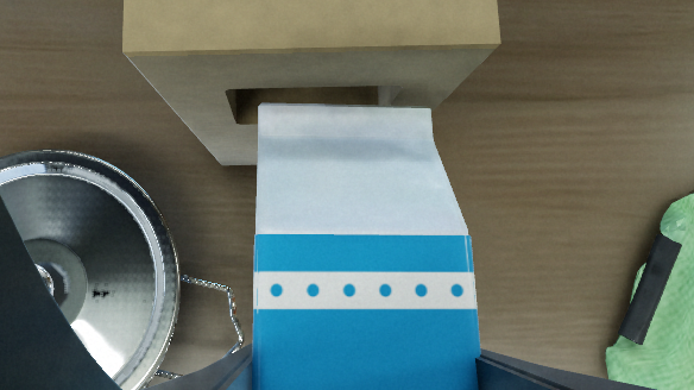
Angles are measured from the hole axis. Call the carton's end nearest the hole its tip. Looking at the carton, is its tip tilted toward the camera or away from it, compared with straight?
away
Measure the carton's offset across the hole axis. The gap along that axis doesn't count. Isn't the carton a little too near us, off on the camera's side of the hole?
Yes
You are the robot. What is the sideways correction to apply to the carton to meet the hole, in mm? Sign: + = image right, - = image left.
-8 mm
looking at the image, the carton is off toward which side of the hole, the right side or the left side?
the right side
